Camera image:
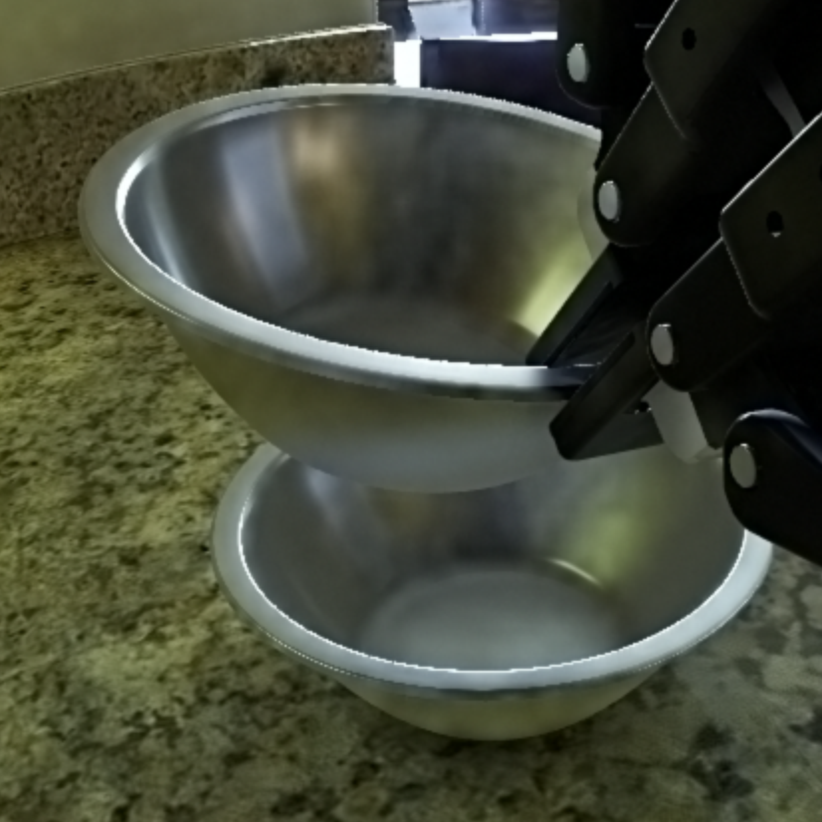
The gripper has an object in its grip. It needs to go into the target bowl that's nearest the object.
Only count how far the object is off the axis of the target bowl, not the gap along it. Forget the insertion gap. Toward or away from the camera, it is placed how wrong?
Too much toward the camera
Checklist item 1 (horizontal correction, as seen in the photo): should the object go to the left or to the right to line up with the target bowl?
Right
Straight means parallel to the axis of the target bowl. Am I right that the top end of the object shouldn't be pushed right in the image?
Yes
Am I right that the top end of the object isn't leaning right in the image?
No
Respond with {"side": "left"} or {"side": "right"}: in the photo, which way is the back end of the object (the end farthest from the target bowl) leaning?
{"side": "right"}
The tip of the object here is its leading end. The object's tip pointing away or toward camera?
away
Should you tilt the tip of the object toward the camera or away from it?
toward
